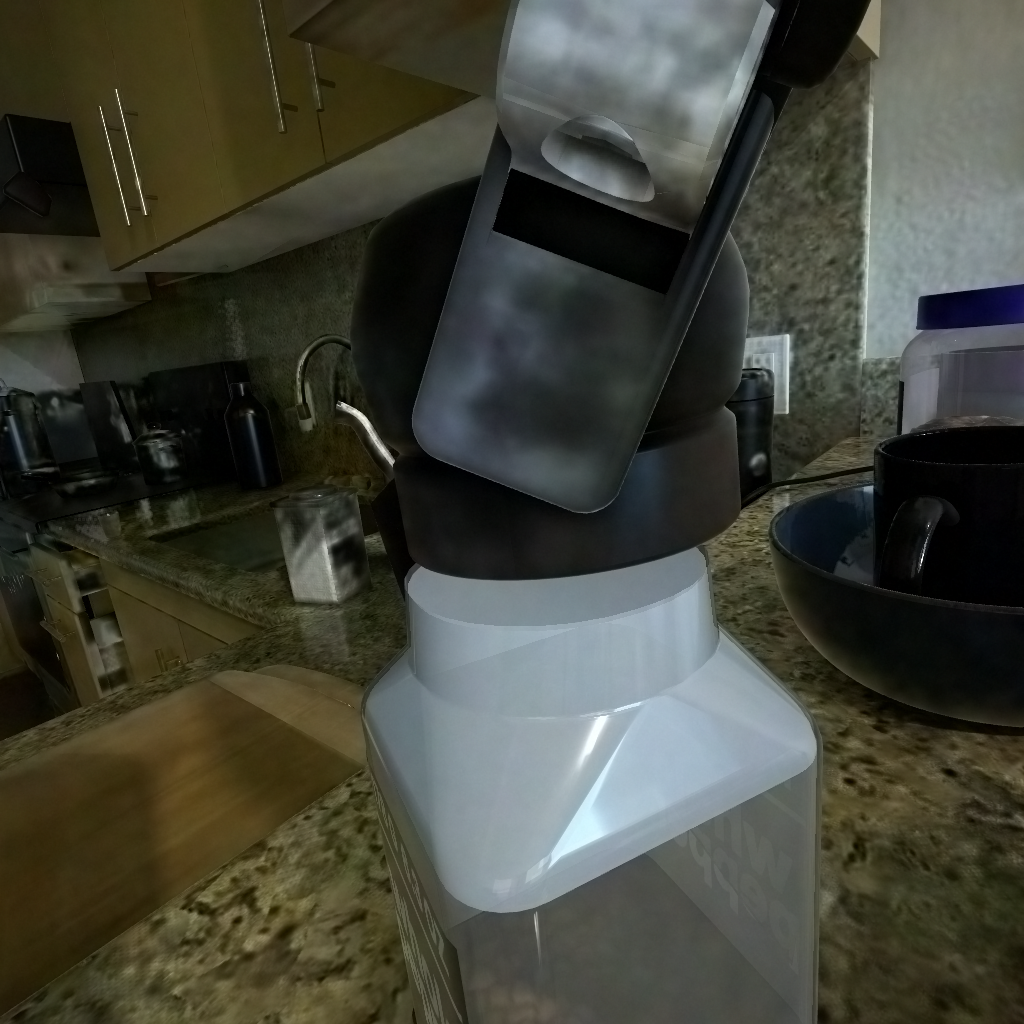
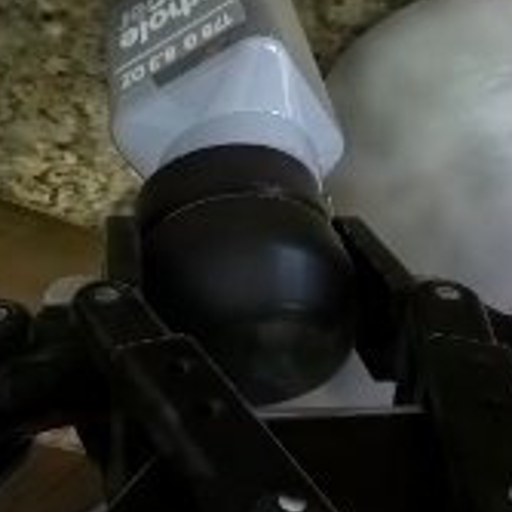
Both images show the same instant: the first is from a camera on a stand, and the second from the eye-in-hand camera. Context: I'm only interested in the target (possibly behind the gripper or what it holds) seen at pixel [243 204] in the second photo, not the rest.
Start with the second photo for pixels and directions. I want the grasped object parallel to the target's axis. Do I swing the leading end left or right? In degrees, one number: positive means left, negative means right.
2
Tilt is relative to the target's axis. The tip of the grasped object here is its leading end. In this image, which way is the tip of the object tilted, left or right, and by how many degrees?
Right, 2 degrees
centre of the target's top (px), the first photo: (553, 560)
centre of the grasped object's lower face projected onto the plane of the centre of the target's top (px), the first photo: (572, 547)
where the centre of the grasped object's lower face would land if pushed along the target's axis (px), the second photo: (224, 199)
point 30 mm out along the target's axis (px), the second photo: (264, 301)
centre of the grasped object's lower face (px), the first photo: (570, 523)
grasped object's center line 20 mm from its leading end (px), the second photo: (236, 276)
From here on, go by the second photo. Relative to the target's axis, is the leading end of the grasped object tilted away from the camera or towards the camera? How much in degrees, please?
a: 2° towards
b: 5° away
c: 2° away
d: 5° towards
a
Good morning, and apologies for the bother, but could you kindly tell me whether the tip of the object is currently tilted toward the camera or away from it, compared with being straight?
Toward
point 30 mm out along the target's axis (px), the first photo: (531, 341)
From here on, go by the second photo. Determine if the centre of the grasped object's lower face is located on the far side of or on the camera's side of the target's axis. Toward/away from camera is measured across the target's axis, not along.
camera's side
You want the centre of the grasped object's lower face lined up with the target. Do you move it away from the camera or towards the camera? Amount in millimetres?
3.5 mm away
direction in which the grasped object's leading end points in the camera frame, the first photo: [0.15, 0.96, 0.23]
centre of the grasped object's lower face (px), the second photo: (226, 209)
